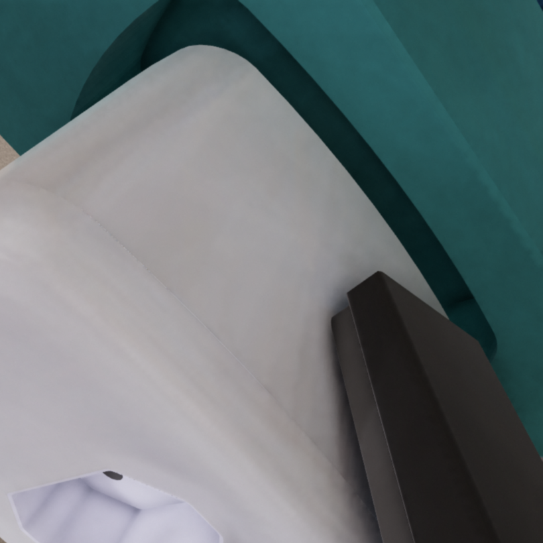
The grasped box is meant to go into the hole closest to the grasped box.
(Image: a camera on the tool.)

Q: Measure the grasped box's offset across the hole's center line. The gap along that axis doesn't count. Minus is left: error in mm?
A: 5 mm
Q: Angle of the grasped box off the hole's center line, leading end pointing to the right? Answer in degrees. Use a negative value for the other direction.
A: -3
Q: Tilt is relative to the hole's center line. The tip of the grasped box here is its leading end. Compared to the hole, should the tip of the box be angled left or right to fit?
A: Right.
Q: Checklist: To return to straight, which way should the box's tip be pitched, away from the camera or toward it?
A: The tip should be pitched 15° toward the camera.
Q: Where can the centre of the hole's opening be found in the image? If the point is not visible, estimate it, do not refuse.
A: (264, 238)
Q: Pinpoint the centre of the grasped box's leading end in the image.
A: (247, 302)
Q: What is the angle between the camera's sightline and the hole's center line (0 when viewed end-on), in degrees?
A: 54°
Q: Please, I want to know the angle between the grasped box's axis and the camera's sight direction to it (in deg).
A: 45°
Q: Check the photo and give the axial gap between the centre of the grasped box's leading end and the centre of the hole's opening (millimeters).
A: 13 mm
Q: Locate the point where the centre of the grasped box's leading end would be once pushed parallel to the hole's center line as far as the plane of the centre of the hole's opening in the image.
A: (283, 254)
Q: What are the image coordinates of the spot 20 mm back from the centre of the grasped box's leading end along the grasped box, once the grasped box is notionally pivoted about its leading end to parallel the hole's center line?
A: (182, 390)
